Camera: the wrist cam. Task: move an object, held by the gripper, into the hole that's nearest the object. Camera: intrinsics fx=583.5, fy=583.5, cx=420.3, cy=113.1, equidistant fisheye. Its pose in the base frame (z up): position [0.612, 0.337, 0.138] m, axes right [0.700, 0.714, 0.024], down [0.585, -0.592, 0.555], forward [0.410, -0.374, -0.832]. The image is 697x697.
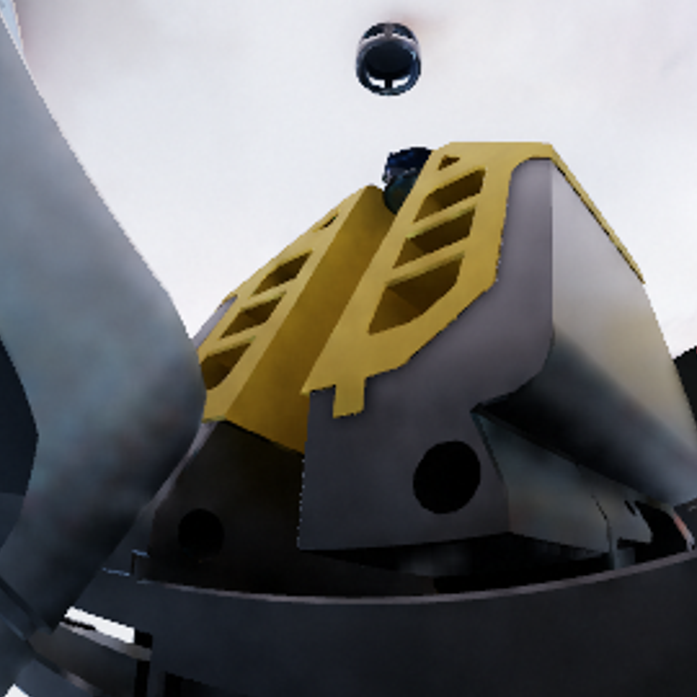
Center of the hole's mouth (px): (388, 69)
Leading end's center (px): (417, 170)
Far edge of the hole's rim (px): (388, 93)
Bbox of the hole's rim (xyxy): [360, 44, 415, 92]
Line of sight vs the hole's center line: 29 deg
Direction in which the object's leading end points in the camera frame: [0.00, -0.63, 0.78]
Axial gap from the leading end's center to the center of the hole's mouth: 34.0 mm
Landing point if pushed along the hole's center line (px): (414, 82)
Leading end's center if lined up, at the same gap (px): (384, 156)
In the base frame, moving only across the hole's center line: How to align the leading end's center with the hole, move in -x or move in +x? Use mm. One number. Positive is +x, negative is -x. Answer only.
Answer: -7.1
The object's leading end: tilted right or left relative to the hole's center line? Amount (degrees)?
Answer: Right, 1 deg
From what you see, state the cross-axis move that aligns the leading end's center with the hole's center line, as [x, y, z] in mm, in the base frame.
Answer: [-7.1, -2.0, 0.0]
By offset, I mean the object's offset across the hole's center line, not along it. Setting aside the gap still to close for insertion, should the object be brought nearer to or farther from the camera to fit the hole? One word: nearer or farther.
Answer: nearer
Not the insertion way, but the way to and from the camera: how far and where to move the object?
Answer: 3.5 mm closer to the camera
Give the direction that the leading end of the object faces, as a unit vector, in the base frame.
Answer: [-0.05, 0.08, -1.00]
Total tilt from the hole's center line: 5 deg
